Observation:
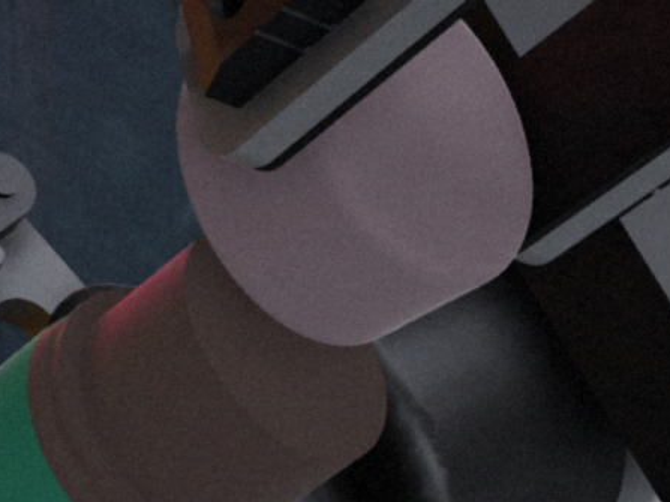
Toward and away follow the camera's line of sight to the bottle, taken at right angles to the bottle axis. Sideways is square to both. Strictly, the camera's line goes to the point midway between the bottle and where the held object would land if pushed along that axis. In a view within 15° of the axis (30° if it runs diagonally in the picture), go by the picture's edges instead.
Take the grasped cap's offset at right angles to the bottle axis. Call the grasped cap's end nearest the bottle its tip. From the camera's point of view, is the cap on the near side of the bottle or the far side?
The far side.

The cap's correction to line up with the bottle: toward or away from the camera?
Toward

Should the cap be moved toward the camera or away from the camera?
toward the camera

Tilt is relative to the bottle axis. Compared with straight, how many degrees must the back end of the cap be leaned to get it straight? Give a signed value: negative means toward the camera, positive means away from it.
+6°

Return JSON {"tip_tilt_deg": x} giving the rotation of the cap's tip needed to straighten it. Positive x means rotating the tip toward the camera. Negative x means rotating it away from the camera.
{"tip_tilt_deg": 6}

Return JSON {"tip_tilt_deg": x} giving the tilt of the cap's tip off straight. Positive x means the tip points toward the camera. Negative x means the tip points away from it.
{"tip_tilt_deg": -6}

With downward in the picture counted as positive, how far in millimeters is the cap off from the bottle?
-13 mm

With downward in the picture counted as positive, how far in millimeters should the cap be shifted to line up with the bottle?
+13 mm

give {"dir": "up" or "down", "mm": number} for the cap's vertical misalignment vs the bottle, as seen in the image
{"dir": "up", "mm": 13}

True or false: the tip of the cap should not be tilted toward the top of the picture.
True
